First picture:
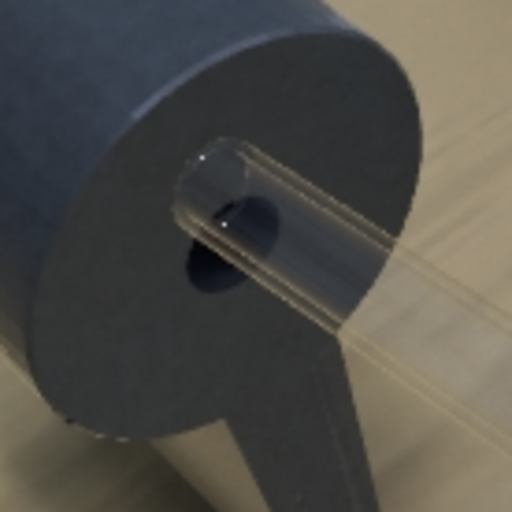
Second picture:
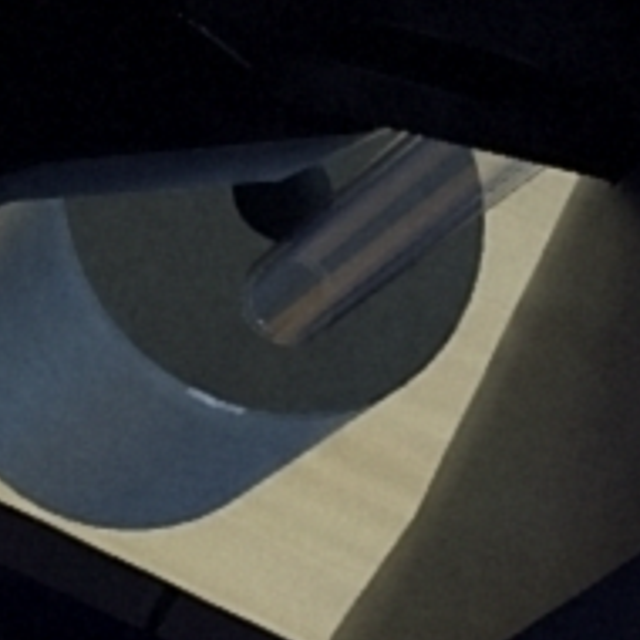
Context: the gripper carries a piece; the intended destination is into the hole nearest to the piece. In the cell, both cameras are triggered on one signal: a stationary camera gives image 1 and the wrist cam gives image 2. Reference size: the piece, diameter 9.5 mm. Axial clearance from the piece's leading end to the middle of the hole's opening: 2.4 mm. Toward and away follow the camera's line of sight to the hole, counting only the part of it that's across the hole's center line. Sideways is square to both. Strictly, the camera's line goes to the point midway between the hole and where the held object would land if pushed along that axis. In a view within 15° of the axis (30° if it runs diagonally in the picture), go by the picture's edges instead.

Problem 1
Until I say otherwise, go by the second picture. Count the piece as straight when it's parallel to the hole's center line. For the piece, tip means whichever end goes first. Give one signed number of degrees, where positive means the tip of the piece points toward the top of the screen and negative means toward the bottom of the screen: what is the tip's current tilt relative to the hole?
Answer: 5

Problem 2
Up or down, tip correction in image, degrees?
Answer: Down 5°

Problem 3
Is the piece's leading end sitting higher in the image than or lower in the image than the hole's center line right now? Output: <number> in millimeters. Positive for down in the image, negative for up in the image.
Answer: 12

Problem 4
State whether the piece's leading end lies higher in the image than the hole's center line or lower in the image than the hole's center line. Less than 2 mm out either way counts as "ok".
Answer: lower

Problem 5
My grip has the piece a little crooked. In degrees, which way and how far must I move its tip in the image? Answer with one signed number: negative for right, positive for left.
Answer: 4°

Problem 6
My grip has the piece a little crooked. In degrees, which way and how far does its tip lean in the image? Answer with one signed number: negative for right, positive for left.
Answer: -4°

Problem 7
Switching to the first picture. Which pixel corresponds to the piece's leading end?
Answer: (213,184)

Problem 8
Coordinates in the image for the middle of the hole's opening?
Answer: (233,244)

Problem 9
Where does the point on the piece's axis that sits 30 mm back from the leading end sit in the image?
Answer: (446,342)

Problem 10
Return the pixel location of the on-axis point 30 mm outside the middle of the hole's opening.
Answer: (444,433)

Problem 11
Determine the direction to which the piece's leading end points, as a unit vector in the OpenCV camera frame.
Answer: [-0.55, -0.43, 0.72]

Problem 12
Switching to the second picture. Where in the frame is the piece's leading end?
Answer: (287,297)

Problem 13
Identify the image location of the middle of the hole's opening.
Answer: (282,191)

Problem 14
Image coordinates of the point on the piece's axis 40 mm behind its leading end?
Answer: (427,185)

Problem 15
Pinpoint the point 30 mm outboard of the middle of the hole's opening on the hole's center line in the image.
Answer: (404,81)

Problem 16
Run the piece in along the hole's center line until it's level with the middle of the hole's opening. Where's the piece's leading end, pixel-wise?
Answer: (278,304)

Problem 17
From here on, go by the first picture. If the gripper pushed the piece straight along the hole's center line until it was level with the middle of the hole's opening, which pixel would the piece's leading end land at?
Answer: (197,170)
